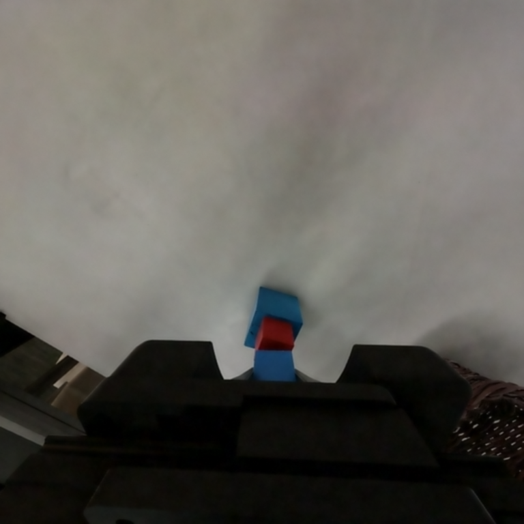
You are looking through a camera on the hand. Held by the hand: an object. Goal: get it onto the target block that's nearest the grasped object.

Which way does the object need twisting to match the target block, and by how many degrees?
Clockwise, 18°
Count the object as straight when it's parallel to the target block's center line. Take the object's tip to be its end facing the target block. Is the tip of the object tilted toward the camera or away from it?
away
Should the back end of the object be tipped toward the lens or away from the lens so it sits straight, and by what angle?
Away from the lens, 6°
